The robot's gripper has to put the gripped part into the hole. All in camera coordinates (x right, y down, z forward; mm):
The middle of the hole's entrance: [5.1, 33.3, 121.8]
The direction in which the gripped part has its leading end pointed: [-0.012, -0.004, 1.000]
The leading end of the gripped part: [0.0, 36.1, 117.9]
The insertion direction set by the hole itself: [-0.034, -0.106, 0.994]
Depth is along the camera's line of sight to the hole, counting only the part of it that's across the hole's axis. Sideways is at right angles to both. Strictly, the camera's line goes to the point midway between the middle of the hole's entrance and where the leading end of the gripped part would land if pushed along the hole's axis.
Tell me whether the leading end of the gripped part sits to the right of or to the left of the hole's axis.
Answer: Left
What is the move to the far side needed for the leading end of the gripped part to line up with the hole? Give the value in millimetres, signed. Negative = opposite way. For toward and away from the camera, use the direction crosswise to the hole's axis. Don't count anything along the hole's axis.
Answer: -2
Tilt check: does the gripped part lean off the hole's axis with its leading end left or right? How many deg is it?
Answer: 0.5° right
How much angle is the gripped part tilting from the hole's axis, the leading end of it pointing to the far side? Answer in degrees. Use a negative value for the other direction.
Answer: 5.9
